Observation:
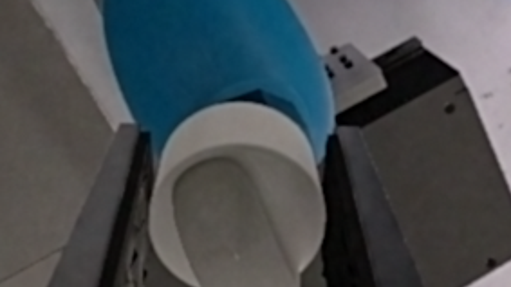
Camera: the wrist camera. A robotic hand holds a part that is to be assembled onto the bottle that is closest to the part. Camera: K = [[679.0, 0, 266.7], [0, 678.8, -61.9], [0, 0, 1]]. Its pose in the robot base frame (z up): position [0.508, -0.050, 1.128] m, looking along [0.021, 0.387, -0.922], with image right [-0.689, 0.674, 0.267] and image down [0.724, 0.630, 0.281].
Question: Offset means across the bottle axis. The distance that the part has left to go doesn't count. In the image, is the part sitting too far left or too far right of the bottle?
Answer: Left

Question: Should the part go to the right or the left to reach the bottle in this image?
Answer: The right

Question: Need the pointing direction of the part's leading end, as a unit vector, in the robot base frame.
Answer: [-0.15, 0.18, -0.97]

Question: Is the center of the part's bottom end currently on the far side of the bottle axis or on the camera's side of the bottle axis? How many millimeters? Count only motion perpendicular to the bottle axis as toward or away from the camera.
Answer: 14 mm to the camera's side

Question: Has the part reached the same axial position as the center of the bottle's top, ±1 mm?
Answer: No

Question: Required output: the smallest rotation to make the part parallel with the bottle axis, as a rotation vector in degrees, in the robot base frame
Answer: [-10, -9, 0]

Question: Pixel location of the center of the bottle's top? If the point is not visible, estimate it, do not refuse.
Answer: (264, 165)

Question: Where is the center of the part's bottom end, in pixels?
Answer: (238, 171)

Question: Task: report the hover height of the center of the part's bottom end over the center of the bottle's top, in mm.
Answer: 16

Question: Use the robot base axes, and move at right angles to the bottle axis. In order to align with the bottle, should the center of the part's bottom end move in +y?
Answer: Yes

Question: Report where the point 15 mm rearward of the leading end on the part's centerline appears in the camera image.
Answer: (237, 220)

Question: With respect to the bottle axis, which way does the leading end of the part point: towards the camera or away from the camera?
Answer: Away

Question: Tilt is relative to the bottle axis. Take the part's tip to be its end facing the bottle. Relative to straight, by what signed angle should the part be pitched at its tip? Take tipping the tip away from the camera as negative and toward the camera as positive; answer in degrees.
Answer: +6°

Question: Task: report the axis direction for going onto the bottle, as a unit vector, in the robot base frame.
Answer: [0.00, 0.00, -1.00]

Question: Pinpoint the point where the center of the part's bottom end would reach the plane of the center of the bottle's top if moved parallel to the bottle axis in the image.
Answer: (222, 129)

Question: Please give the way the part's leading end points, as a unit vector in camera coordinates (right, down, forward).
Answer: [-0.04, -0.27, 0.96]
